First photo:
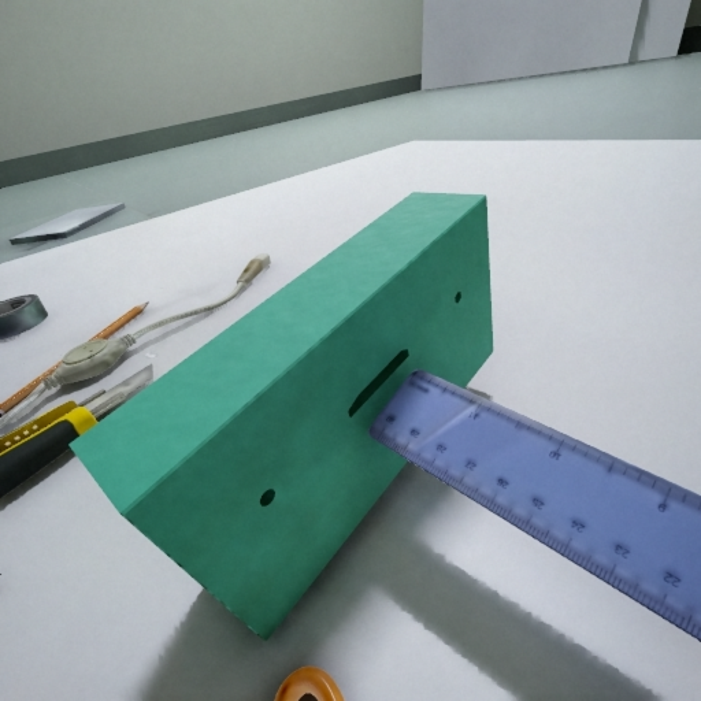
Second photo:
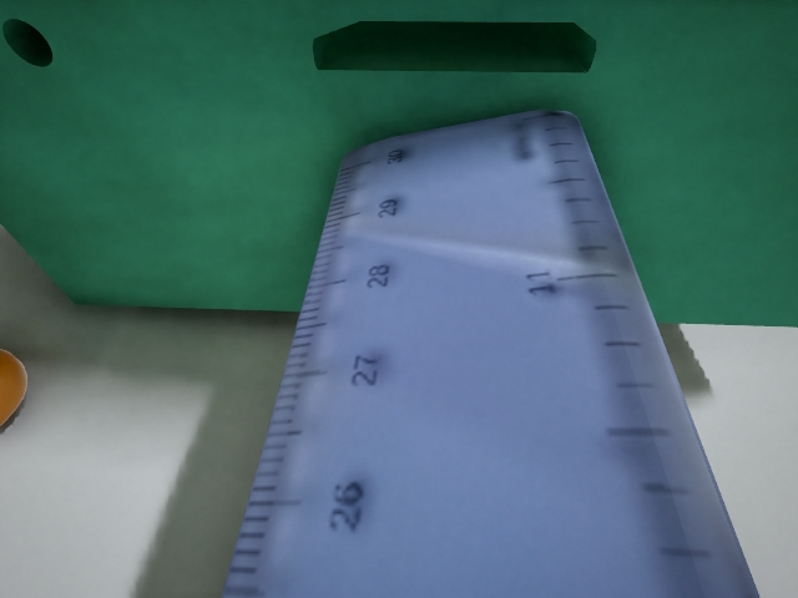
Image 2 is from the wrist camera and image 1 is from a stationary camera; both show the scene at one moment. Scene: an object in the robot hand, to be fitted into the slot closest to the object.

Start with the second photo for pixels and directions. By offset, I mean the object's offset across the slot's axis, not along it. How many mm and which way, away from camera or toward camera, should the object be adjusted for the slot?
9.0 mm toward the camera.
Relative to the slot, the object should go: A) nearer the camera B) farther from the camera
A
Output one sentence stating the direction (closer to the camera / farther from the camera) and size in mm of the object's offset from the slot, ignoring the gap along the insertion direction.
The object is 9.0 mm farther from the camera.
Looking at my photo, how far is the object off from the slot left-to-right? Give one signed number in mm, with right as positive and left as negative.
-1.6 mm
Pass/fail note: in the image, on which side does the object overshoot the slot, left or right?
Left
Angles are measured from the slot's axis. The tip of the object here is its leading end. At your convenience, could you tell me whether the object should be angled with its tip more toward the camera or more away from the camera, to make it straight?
Away
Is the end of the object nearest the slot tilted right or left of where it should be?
right
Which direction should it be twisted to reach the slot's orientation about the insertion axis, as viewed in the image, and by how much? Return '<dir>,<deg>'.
clockwise,14.3
